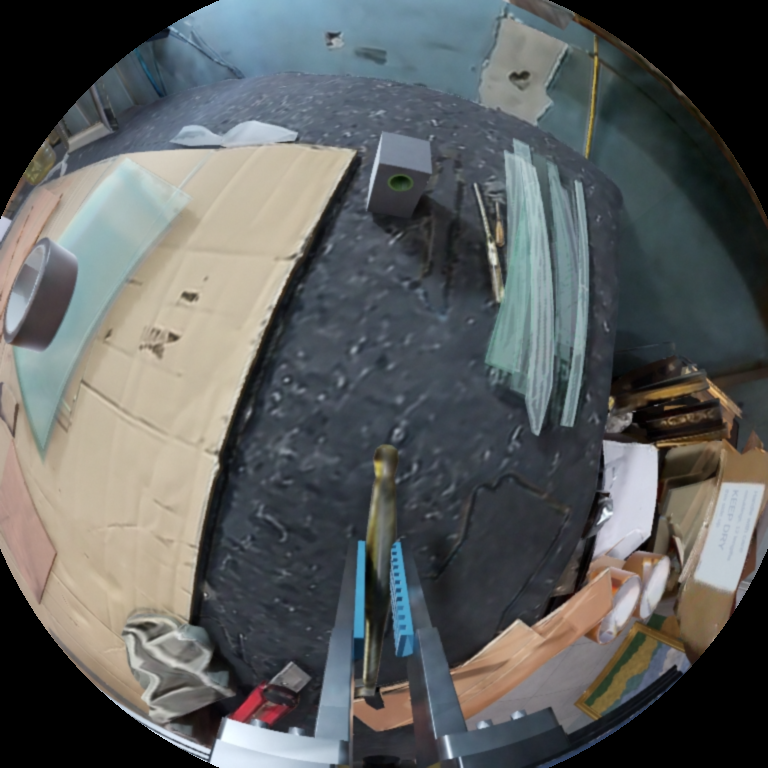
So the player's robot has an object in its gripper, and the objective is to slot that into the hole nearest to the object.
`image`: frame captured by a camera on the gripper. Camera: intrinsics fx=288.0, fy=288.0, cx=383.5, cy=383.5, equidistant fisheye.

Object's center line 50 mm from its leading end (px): (378, 558)
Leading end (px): (387, 445)
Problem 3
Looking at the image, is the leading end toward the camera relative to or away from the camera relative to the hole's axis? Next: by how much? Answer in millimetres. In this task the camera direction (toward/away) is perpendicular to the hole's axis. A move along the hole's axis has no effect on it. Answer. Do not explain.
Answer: Toward, 0.7 mm
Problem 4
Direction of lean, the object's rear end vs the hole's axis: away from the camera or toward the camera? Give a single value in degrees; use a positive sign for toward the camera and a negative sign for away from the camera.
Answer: 10
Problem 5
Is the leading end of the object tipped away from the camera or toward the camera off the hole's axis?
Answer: Away
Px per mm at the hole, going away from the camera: 1.2
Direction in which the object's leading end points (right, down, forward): [0.07, -0.95, 0.30]
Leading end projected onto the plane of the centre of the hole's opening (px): (399, 182)
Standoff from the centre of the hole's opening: 145.5 mm
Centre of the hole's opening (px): (400, 182)
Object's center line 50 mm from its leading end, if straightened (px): (381, 551)
